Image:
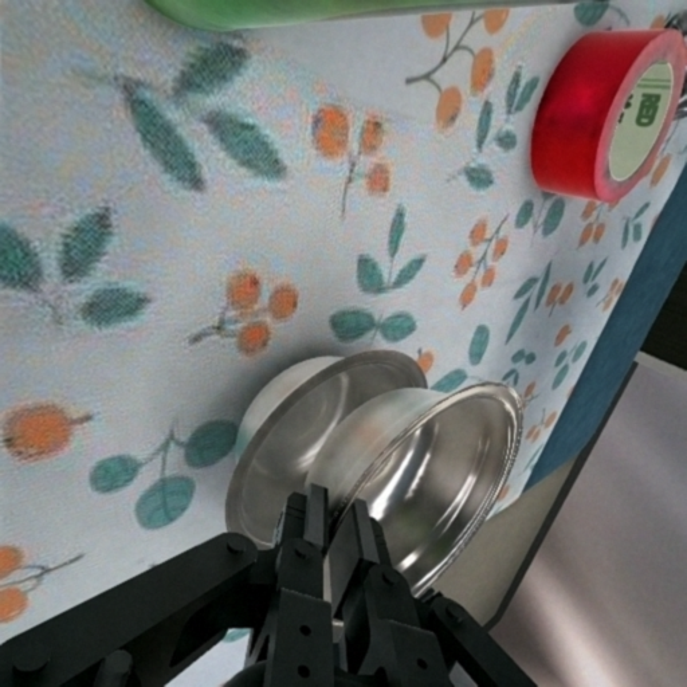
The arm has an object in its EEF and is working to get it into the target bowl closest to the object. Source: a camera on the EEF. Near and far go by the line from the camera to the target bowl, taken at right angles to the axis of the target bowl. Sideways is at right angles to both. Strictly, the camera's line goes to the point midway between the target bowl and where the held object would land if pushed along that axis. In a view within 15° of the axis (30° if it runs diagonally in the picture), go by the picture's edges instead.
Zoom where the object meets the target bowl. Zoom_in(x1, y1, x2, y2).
zoom_in(140, 160, 540, 560)
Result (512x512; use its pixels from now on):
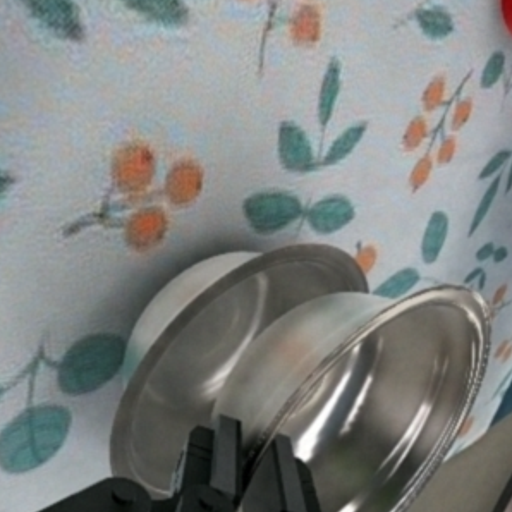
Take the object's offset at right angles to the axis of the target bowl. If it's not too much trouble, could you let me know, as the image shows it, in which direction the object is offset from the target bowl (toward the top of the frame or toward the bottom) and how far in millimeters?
Toward the top of the frame, 10 mm
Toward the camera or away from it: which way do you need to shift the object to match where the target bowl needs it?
Away
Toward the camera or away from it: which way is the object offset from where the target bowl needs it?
Toward
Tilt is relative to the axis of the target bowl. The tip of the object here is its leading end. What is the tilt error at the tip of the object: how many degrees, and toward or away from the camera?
2° away from the camera
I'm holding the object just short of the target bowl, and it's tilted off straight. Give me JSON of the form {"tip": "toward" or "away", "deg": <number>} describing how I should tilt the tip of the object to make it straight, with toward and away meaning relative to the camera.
{"tip": "toward", "deg": 2}
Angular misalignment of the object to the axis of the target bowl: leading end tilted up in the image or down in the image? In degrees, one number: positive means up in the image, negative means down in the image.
-1
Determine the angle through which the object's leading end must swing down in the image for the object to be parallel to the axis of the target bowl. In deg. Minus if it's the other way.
-1
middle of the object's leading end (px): (288, 380)
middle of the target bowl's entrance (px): (258, 383)
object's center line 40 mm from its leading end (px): (362, 447)
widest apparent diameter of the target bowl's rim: 292 px
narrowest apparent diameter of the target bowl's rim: 155 px
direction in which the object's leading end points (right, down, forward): [-0.61, -0.41, 0.68]
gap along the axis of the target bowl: 14 mm
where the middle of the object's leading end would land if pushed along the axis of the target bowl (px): (267, 359)
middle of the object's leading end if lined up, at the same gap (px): (279, 405)
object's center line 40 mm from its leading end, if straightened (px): (361, 450)
